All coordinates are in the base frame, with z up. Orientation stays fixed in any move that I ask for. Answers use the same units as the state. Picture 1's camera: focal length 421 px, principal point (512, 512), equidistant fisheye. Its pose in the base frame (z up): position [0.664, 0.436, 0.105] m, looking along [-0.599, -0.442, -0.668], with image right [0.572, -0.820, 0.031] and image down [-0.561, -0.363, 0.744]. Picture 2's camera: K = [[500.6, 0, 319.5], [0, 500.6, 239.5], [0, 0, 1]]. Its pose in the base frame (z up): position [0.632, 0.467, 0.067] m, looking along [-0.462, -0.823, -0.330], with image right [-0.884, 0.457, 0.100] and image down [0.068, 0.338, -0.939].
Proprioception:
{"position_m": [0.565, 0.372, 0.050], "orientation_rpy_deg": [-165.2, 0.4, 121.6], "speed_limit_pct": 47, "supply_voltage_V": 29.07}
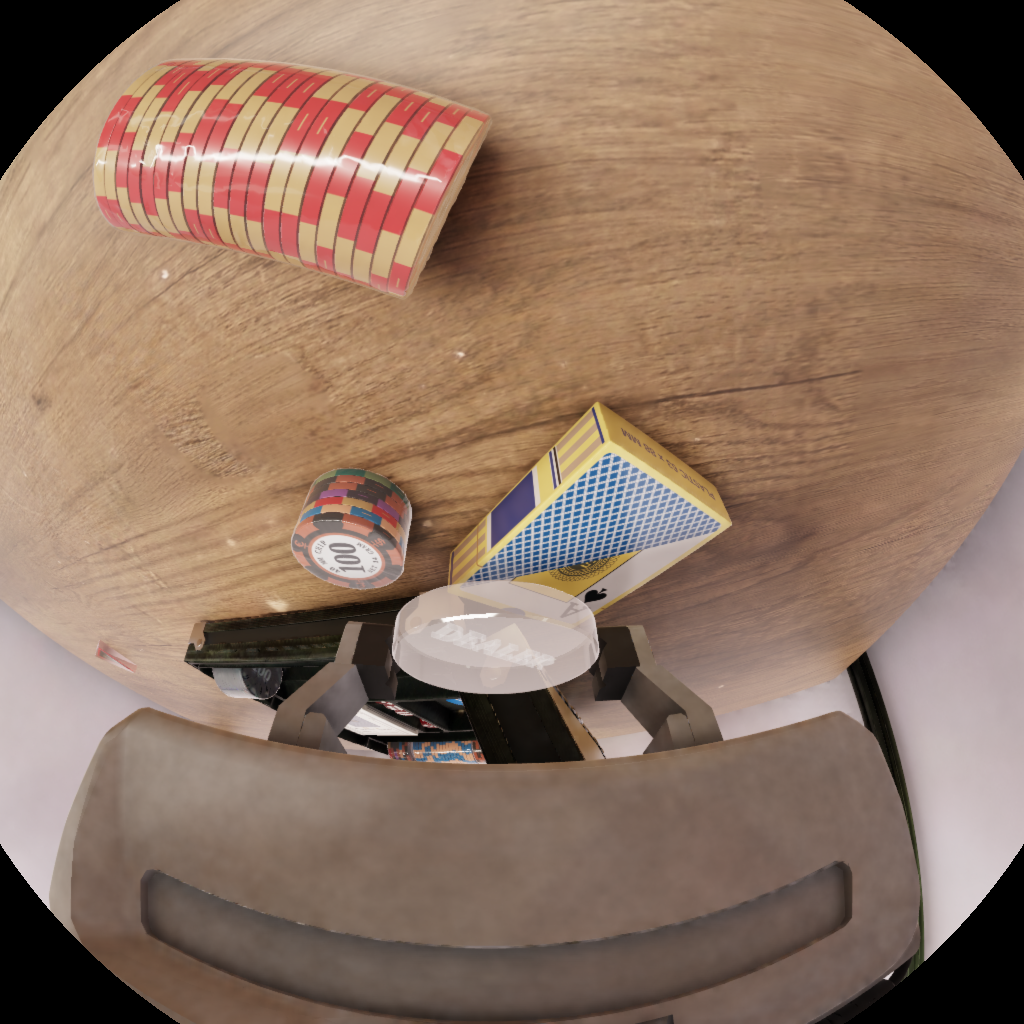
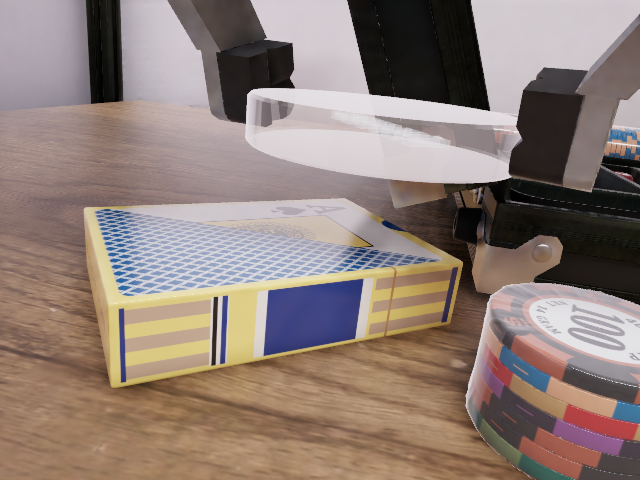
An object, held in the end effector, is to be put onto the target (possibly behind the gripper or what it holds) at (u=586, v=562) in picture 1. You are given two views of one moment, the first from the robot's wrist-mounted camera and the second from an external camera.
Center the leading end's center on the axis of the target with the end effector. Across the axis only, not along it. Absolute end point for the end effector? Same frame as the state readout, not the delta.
[0.578, 0.341, 0.050]
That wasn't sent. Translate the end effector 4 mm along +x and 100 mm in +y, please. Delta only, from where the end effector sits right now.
[0.004, 0.100, 0.000]
